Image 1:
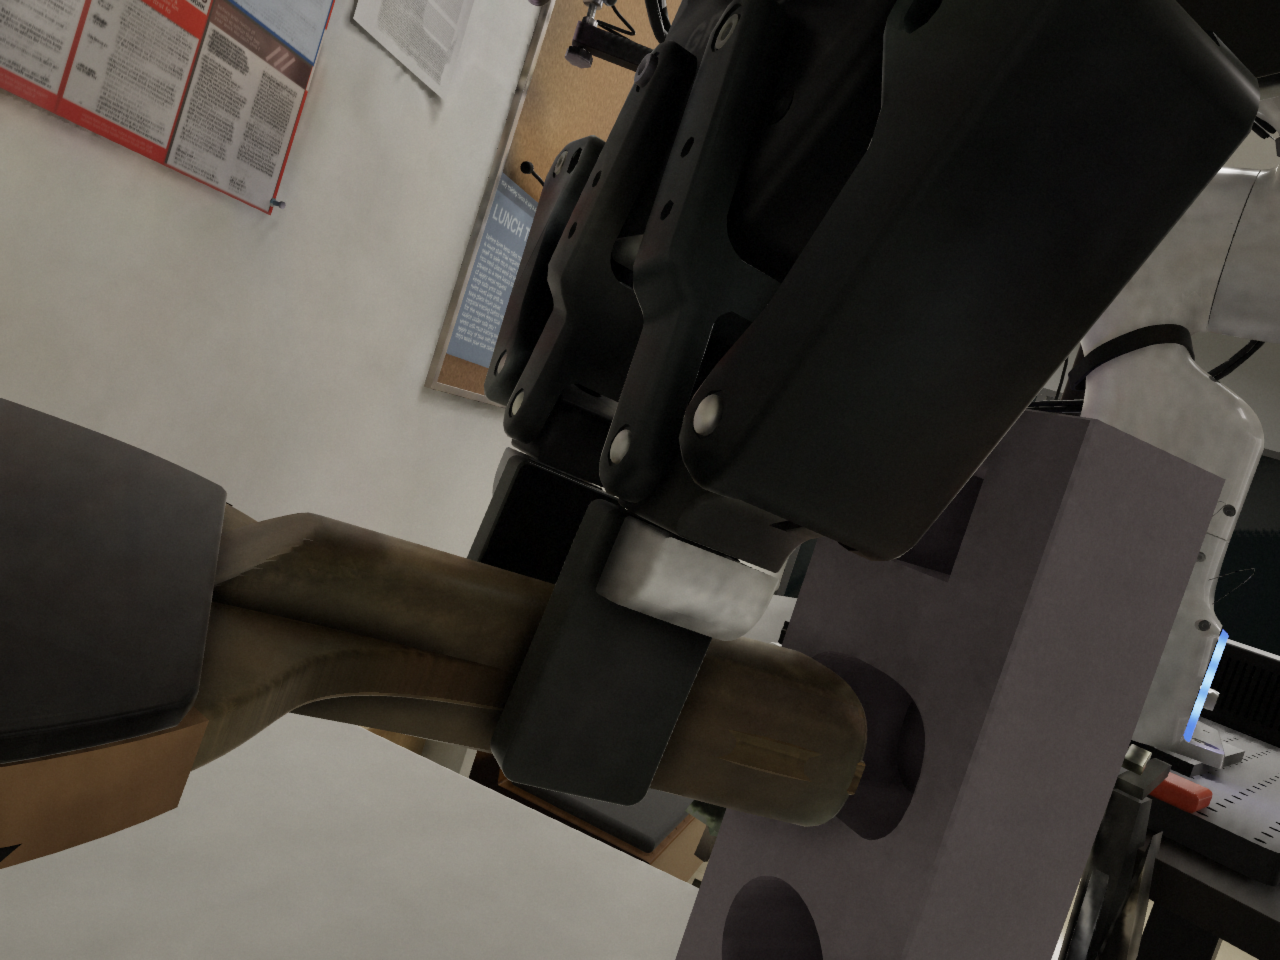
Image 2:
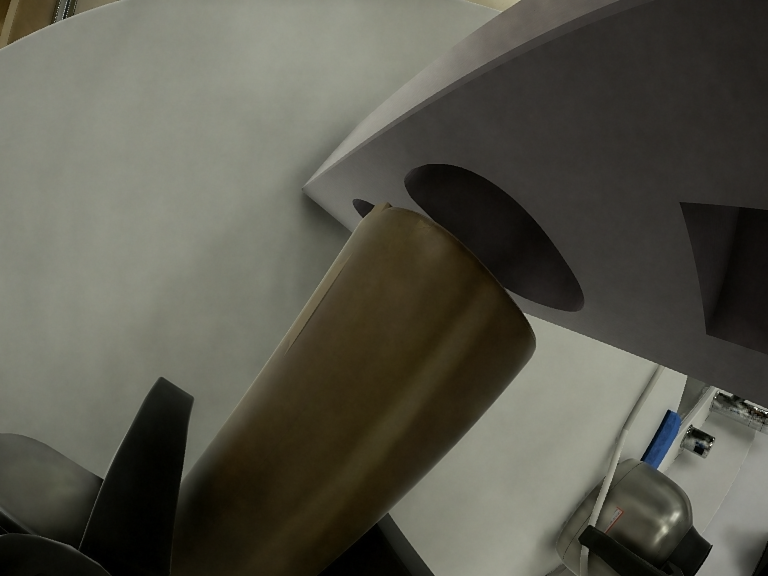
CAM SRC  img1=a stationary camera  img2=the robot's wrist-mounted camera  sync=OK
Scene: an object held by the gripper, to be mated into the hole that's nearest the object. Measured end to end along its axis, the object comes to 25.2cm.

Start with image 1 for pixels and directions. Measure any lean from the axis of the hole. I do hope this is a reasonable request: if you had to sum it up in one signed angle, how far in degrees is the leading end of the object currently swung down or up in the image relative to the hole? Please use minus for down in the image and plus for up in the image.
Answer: -4°
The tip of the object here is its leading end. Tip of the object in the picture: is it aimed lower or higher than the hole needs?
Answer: lower
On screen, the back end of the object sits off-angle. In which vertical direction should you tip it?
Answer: Down
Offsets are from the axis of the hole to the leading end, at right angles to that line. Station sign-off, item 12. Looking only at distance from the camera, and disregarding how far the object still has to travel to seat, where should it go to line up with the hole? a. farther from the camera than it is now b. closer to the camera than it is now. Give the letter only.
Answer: b
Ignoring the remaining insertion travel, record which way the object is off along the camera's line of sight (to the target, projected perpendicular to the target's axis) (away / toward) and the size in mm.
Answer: Away, 1.9 mm
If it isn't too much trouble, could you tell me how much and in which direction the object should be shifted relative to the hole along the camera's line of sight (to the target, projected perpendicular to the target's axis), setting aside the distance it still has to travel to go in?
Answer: 1.9 mm toward the camera
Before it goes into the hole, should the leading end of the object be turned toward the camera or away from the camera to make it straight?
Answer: away
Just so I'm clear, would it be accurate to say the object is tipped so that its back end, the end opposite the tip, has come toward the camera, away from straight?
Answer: No
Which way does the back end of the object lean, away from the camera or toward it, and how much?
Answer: Away from the camera, 2 degrees.
